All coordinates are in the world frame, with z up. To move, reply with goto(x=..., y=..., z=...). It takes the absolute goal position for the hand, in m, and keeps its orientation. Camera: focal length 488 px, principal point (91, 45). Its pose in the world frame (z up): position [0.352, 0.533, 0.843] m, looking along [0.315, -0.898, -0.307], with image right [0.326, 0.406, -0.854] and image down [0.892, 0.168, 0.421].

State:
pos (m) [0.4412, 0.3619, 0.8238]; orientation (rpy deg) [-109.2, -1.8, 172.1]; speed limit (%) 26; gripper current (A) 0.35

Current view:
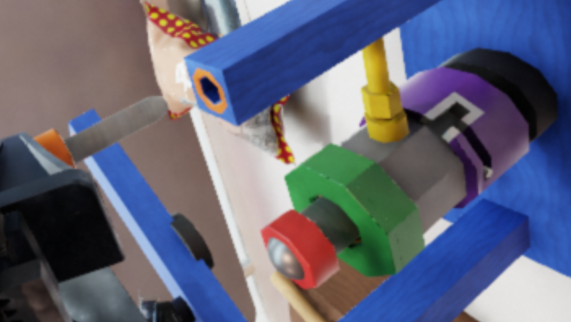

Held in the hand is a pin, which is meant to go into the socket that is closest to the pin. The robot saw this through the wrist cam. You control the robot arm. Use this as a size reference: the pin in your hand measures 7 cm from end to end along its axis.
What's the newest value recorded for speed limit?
26%
